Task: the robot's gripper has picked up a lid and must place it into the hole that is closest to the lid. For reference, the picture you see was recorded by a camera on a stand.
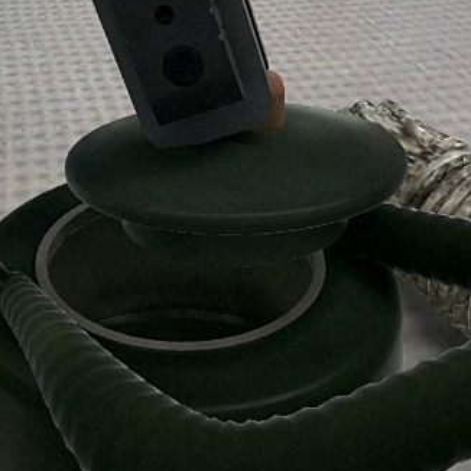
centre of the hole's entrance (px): (180, 253)

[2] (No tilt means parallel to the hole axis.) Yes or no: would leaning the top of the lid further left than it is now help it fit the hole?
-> no

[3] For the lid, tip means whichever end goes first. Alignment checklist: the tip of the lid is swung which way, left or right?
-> right
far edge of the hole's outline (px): (185, 186)

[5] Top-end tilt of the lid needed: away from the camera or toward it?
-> The top end needs tilting 7° toward the camera.

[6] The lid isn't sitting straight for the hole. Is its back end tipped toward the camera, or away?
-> Away

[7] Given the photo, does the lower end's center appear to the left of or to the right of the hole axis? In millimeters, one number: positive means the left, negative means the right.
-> -10

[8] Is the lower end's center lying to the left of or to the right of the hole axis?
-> right
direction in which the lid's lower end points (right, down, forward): [0.04, 0.91, 0.41]
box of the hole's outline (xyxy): [47, 187, 315, 339]

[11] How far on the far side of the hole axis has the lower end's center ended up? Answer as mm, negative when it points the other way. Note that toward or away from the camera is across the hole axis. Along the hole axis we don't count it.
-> -2

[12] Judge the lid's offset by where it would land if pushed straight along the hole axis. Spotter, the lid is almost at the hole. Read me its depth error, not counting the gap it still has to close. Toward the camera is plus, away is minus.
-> +2 mm
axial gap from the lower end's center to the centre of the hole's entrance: 10 mm
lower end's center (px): (233, 215)
